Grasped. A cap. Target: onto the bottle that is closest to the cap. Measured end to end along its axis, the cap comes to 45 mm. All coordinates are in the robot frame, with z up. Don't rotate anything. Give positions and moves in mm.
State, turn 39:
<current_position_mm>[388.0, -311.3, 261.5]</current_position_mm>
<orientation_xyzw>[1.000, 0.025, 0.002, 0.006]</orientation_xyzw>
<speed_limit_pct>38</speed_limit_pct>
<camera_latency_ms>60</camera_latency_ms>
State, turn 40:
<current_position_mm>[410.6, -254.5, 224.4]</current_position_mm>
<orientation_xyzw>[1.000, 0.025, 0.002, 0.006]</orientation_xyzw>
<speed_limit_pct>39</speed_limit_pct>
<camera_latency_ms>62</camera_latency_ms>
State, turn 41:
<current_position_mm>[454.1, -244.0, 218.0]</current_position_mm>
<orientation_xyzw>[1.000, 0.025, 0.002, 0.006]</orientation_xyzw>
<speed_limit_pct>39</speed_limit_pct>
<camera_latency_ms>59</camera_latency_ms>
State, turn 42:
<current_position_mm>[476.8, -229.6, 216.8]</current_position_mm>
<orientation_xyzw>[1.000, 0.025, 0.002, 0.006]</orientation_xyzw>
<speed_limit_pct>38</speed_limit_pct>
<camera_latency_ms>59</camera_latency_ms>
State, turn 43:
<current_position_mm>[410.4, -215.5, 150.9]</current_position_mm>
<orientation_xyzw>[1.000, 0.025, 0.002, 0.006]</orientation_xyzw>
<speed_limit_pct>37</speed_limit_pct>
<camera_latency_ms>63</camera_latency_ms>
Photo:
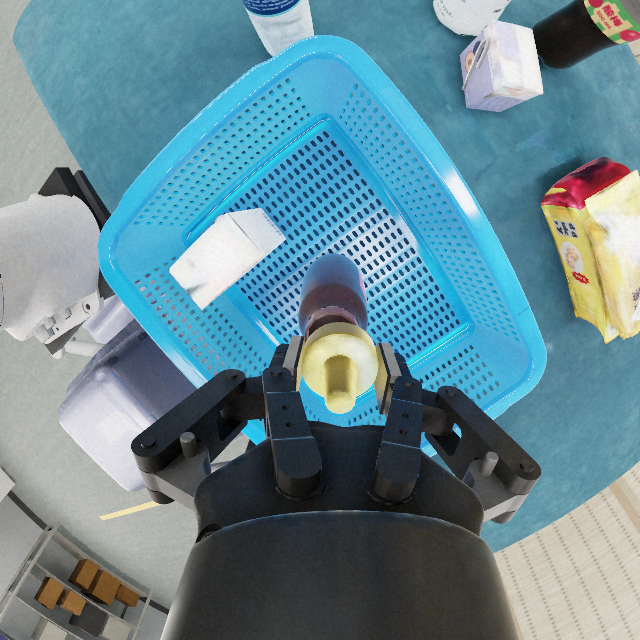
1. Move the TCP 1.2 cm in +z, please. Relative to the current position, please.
[0.0, 0.0, 12.0]
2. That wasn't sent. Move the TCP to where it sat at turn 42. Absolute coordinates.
[476.8, -229.6, 216.8]
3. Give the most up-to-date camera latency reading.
63 ms
